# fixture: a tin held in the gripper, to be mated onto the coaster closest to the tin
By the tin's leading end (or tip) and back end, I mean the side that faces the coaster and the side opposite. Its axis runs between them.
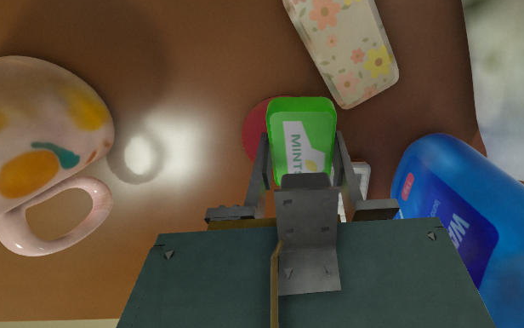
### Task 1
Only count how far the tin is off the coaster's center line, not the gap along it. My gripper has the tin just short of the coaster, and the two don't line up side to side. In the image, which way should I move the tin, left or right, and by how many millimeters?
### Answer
Left, 13.8 mm

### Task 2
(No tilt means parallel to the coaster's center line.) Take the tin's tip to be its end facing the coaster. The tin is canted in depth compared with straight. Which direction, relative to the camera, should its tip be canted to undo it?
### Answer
Away from the camera

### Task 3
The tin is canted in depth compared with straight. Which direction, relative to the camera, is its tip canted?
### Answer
Toward the camera

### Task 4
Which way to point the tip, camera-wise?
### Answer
Away from the camera.

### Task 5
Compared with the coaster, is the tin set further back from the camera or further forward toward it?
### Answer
Further forward

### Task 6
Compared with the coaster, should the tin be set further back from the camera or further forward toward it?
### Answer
Further back

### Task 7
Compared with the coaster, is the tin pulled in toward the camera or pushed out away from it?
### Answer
Pulled in
